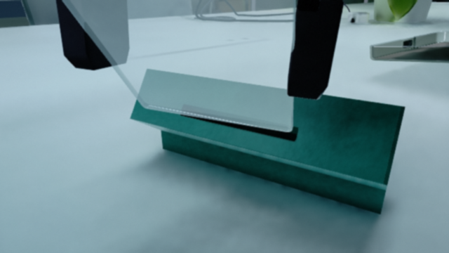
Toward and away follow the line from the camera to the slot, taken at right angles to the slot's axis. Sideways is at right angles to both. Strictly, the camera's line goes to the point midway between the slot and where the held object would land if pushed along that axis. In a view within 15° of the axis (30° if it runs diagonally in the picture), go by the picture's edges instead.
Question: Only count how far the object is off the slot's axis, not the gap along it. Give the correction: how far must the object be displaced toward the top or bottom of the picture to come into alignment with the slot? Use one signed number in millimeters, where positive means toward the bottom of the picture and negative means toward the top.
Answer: -2.8 mm

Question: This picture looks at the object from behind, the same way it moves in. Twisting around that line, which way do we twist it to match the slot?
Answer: Clockwise.

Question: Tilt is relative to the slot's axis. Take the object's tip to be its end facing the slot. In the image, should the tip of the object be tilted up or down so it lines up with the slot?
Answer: up

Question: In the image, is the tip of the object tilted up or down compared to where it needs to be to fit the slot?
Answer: down

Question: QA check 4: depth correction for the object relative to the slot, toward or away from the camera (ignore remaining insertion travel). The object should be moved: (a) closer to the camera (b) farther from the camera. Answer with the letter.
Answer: b

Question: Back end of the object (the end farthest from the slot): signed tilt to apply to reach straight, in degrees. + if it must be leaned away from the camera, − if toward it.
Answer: 4.8°
